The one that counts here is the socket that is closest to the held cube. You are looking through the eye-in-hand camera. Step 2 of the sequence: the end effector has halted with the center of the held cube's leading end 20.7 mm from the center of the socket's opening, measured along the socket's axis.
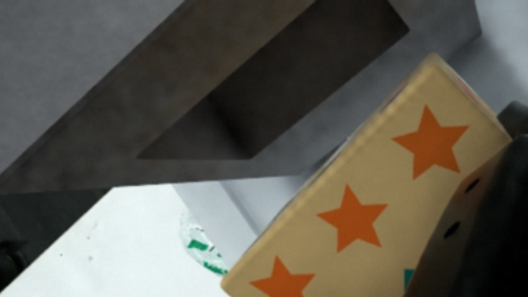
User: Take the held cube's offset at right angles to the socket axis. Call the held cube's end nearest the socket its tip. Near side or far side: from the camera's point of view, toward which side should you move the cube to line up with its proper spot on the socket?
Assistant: Far side
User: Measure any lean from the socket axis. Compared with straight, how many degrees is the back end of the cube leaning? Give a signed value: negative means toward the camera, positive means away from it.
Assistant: +11°
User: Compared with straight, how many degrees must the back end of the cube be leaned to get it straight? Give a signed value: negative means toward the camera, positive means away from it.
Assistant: -11°
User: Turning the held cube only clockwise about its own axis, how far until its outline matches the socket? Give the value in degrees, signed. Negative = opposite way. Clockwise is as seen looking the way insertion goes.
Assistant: 2
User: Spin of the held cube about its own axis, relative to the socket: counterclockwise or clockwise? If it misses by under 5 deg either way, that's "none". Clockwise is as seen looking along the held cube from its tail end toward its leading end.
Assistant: none
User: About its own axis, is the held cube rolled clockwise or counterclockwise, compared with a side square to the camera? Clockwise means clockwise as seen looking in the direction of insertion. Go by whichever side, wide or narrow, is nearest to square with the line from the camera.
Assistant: Counterclockwise
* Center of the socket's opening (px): (290, 86)
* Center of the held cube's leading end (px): (338, 152)
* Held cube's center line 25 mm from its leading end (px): (418, 229)
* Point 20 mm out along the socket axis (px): (338, 155)
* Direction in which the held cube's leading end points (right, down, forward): [-0.72, -0.68, -0.12]
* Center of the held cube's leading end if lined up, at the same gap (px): (340, 157)
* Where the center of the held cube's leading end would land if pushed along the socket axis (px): (285, 76)
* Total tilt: 16 deg
